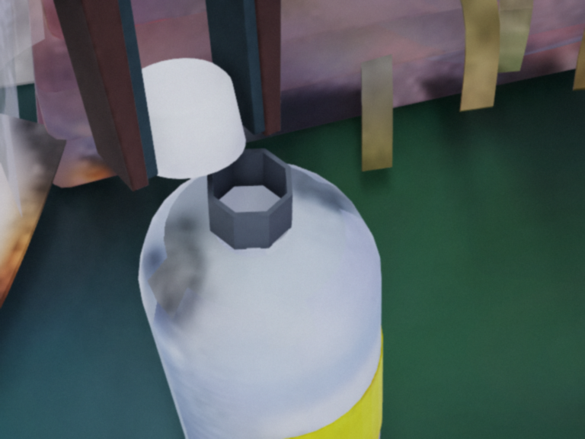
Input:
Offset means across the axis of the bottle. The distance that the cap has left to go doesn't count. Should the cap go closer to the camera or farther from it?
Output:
Closer
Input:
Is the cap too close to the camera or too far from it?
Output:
Too far
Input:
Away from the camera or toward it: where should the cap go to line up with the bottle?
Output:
Toward it
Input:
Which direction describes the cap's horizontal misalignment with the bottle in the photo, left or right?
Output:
Left
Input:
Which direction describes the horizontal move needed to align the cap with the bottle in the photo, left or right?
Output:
Right
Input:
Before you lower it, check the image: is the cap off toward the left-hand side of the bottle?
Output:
Yes
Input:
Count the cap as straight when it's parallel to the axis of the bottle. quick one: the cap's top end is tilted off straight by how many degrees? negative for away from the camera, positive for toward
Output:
-18°
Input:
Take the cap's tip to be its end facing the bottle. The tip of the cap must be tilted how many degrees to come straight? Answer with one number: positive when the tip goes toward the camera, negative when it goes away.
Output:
-18°
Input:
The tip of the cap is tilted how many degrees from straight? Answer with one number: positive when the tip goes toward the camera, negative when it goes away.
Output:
+18°
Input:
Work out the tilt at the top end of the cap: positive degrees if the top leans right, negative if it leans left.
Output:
-5°
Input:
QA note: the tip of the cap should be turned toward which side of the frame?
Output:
Left
